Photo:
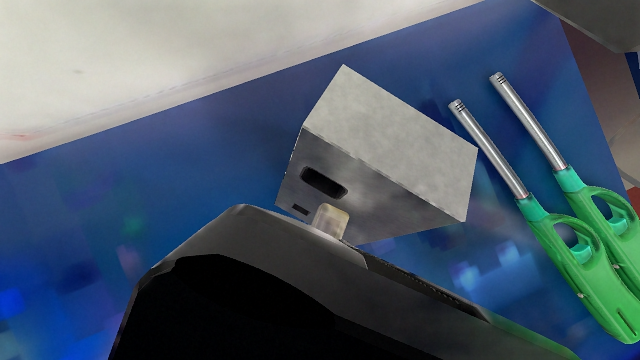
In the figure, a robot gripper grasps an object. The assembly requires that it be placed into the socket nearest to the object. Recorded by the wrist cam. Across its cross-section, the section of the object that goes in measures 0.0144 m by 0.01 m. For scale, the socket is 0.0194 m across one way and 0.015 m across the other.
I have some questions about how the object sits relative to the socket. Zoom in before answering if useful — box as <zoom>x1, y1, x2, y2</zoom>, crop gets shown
<zoom>290, 120, 420, 250</zoom>
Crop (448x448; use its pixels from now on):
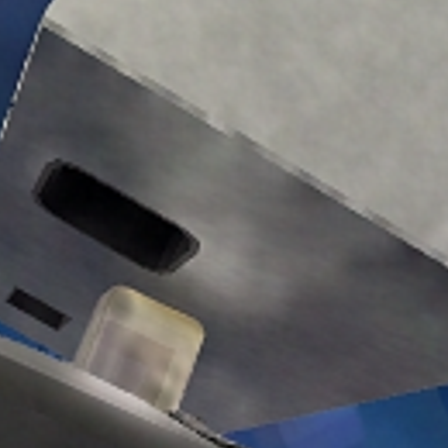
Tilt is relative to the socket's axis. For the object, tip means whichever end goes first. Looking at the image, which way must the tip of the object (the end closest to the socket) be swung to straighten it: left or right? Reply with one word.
right
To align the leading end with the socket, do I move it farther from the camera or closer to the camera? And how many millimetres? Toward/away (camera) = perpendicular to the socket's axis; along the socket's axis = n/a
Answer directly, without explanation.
closer, 11.8 mm
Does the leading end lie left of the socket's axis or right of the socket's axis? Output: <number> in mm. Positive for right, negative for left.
+9.9
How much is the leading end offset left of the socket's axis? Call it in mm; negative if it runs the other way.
-9.9
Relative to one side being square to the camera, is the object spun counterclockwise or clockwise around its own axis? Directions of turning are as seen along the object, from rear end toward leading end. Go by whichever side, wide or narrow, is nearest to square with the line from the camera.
clockwise
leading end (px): (154, 306)
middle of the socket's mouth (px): (112, 220)
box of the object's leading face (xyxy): [99, 277, 212, 333]
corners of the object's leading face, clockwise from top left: (99, 291), (117, 277), (212, 322), (187, 333)
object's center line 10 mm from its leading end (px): (128, 374)
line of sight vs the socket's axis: 65°
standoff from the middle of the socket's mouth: 3.1 mm
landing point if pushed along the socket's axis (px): (163, 287)
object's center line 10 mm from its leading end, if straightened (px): (123, 371)
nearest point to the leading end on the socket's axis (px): (101, 241)
